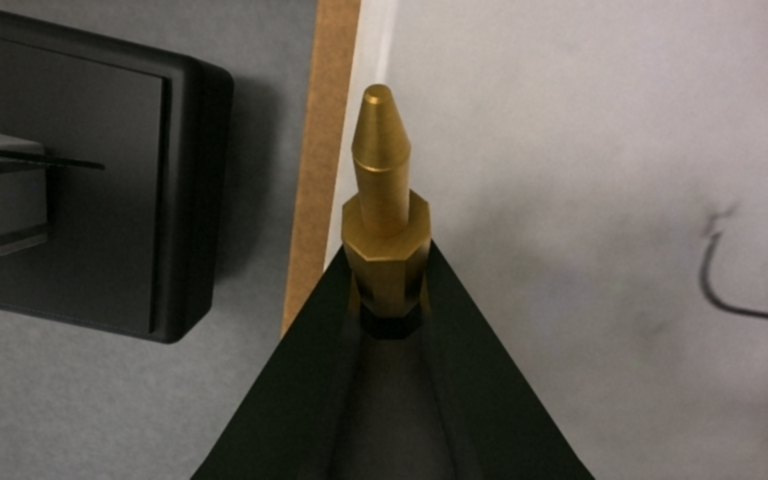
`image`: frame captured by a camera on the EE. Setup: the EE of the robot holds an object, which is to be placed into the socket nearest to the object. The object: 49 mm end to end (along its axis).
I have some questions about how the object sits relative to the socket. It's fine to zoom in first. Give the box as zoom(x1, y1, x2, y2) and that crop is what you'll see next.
zoom(160, 30, 540, 410)
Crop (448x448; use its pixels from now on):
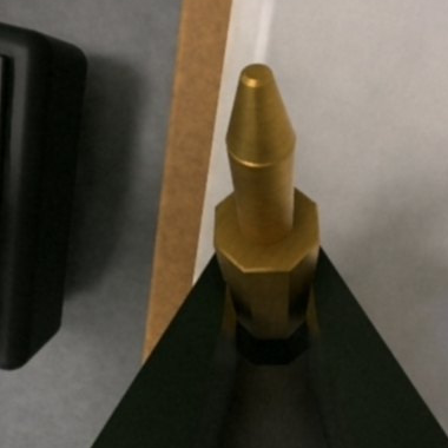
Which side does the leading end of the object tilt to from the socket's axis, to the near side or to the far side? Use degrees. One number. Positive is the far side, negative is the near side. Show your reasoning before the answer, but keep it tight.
If it were straight, the object would be seen about 46° from end-on
It's seen about 19° from end-on
Its back end leans 46 - 19 = 27° to the near side, so its leading end points to the far side
Answer: +27
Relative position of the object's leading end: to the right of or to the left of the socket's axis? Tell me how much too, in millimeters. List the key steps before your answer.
Leading end at (271, 304), socket at (270, 333)
Gap along the axis ≈ 4.0 mm
Pushed straight in, it lands at (272, 321)
Its miss has a component of 1.4 px right
Scale that way ≈ 5.75 px/mm
Offset = 1.4 / 5.75 = 0.2 mm
Answer: 0.2 mm right
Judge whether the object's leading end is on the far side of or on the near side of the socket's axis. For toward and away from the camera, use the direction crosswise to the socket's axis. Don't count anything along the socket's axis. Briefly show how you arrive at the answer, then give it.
Leading end at (271, 304), socket at (270, 333)
Gap along the axis ≈ 4.0 mm
Pushed straight in, it lands at (272, 321)
Its miss has a component of 12.5 px to the far side
Scale that way ≈ 4.27 px/mm
Offset = 12.5 / 4.27 = 2.9 mm
Answer: far side
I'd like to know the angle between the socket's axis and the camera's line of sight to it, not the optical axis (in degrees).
42
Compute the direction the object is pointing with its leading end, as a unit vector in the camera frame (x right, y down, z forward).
[0.04, 0.45, 0.89]
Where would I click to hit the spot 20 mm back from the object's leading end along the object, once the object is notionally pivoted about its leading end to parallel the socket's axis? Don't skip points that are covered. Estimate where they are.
(268, 204)
